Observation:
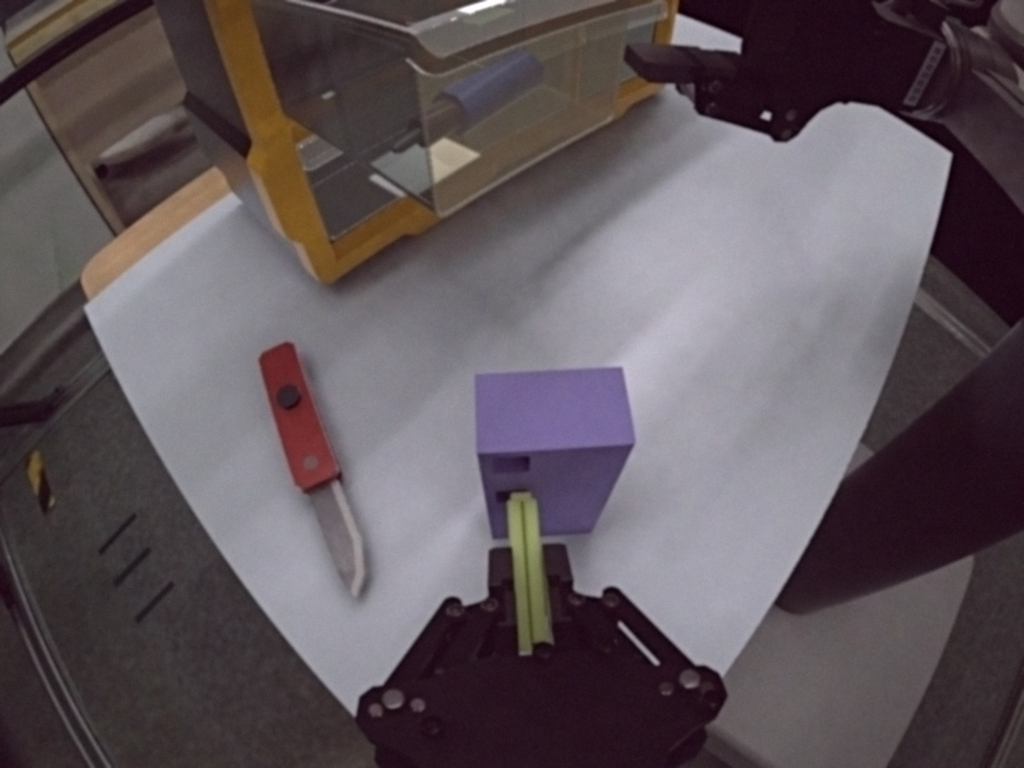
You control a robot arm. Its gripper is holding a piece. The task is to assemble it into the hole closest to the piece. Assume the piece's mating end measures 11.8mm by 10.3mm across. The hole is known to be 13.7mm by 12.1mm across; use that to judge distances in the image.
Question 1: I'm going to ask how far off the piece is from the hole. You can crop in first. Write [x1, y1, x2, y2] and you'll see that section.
[420, 400, 600, 580]
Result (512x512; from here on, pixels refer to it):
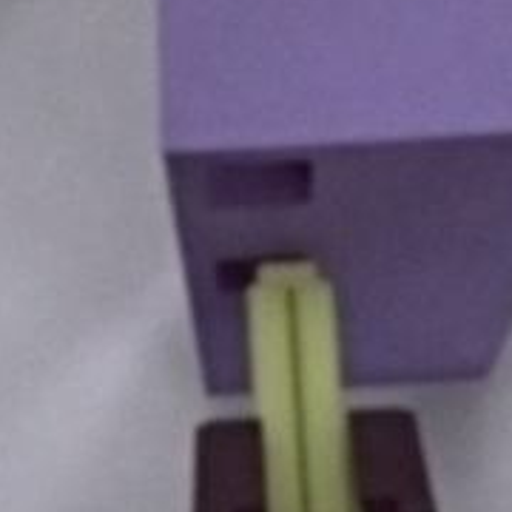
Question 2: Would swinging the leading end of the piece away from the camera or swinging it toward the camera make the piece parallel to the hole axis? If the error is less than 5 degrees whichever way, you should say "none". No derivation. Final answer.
none
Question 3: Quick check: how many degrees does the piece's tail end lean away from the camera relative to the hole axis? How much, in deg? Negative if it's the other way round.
1.0
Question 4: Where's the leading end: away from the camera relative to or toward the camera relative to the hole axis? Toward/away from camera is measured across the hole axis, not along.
toward
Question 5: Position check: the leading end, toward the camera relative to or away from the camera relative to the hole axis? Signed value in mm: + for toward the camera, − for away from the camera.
7
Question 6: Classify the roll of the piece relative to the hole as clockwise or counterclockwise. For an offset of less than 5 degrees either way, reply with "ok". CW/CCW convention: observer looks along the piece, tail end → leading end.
ok
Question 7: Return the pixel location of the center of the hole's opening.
(261, 274)
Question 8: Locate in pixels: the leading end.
(286, 272)
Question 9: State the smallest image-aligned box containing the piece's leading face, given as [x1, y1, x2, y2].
[257, 259, 315, 285]
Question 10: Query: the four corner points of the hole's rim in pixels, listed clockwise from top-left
(213, 259), (308, 254), (306, 287), (217, 292)
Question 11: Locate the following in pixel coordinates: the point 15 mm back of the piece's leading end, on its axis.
(294, 387)
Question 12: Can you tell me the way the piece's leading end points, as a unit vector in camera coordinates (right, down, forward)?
[-0.06, -0.87, 0.50]
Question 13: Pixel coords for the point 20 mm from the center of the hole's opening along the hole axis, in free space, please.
(270, 421)
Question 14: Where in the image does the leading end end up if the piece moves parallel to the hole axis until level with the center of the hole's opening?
(285, 255)
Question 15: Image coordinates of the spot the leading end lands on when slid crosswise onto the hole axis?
(262, 290)
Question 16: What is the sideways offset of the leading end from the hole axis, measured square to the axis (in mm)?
7 mm
